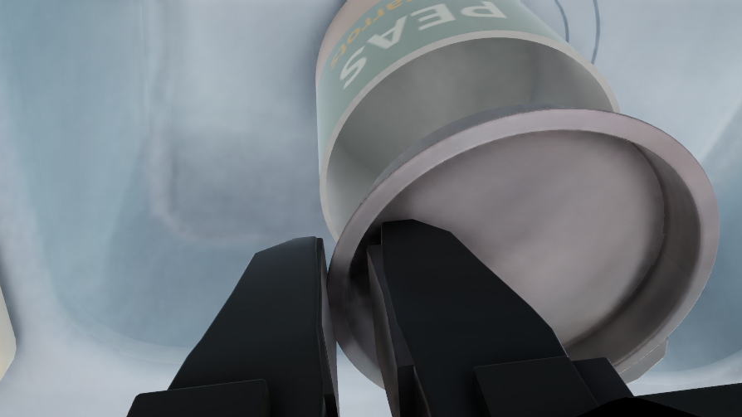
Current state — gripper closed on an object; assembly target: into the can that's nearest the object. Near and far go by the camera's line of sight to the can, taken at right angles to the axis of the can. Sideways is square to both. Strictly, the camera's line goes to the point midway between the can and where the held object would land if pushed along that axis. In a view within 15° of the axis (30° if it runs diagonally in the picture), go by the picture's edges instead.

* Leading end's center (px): (504, 256)
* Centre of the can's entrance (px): (472, 186)
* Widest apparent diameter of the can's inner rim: 302 px
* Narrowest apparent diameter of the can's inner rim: 240 px
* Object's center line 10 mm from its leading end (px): (520, 292)
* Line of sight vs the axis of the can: 37 degrees
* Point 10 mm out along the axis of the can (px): (485, 215)
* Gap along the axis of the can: 17 mm
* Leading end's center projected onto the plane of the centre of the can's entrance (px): (480, 202)

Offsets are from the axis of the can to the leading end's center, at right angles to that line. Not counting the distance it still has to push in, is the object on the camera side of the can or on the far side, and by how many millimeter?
On the far side, 5 mm.

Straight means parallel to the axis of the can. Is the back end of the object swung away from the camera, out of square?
No
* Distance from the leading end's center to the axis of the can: 5 mm
